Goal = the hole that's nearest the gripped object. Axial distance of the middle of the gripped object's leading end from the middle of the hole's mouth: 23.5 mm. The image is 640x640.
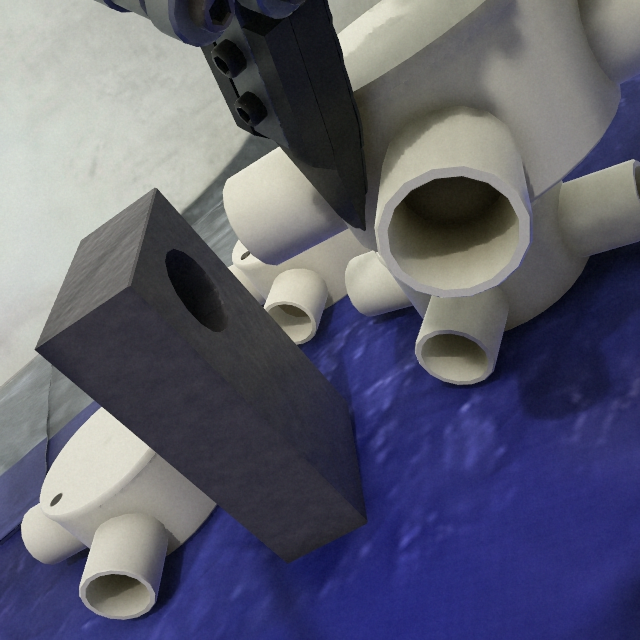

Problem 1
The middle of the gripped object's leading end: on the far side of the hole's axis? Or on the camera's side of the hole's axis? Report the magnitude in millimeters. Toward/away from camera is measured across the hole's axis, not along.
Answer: camera's side, 1.5 mm

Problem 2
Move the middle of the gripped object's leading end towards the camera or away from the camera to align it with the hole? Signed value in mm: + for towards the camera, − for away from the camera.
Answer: -1.5

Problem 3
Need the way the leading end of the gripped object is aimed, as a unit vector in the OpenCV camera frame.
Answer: [-0.82, 0.39, 0.43]

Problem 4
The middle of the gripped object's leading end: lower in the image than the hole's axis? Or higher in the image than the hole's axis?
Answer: higher

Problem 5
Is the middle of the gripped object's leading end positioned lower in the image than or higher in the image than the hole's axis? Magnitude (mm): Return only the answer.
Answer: higher, 6.7 mm

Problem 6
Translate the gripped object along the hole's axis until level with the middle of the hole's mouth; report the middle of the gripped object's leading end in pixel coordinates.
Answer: (181, 270)

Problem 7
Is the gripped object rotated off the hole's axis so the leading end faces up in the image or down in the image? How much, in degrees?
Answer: up, 4°

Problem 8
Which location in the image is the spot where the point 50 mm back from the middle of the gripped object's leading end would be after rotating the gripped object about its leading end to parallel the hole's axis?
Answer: (426, 107)

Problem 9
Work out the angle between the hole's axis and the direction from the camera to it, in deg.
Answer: 68°

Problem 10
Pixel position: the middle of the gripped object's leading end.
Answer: (254, 221)

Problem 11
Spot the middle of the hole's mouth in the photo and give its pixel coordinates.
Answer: (197, 290)

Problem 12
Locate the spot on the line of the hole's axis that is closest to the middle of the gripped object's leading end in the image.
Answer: (270, 243)

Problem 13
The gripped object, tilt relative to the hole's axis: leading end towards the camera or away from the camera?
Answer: away

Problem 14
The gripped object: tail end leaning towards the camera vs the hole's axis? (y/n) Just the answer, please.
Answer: yes

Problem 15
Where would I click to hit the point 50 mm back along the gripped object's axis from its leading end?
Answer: (429, 121)

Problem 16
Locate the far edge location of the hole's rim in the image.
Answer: (211, 280)
